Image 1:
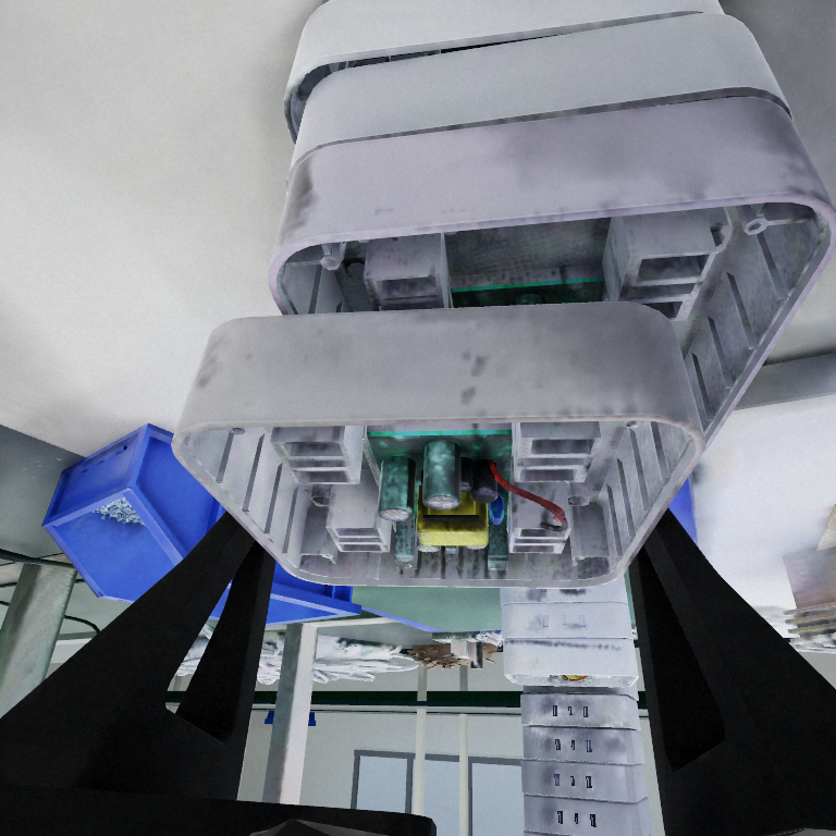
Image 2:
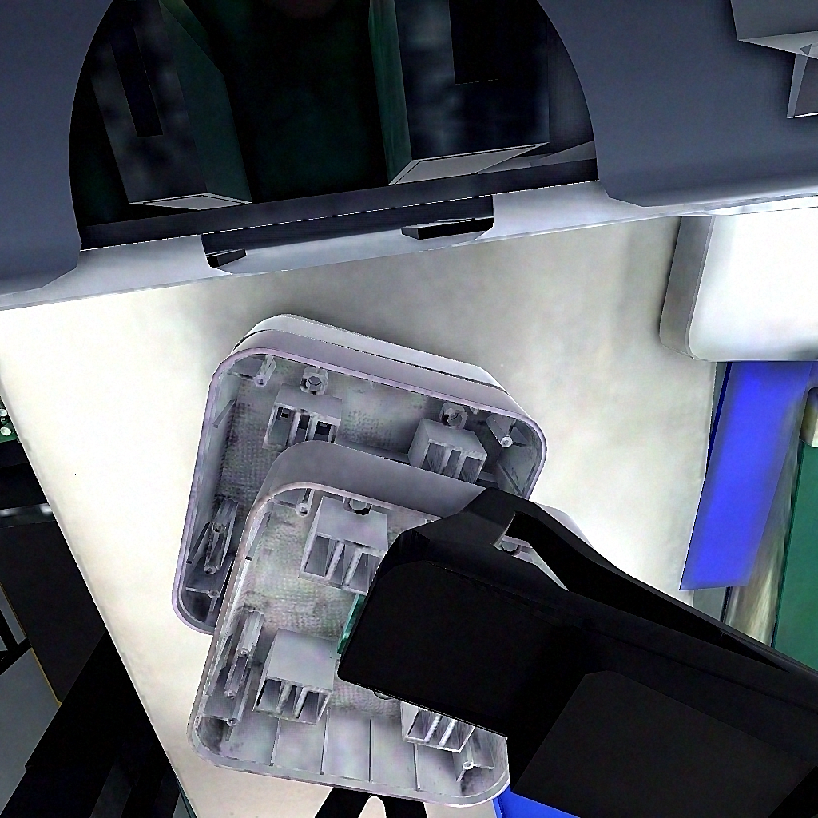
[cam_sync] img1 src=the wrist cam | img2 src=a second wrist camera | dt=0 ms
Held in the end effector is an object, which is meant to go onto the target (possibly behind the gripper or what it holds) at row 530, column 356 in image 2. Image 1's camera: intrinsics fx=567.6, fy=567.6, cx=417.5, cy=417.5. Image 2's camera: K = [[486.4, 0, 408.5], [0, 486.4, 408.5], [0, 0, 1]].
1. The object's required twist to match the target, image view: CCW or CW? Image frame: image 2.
CCW
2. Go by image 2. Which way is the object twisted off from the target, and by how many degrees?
Clockwise, 3°
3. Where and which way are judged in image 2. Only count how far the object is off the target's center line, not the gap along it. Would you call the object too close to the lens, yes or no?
No
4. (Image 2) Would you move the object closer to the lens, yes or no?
Yes
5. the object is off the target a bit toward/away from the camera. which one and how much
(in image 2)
away, 25.8 mm
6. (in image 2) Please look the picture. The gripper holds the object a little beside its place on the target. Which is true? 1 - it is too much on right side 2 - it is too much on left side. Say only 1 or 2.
1
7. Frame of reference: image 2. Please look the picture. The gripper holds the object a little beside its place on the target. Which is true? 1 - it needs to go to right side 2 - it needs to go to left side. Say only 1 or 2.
2
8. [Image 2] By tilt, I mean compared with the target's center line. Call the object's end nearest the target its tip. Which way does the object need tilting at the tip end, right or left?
Left
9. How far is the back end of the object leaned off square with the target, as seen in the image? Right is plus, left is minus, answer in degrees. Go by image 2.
-3°
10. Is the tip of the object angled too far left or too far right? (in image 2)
Too far right
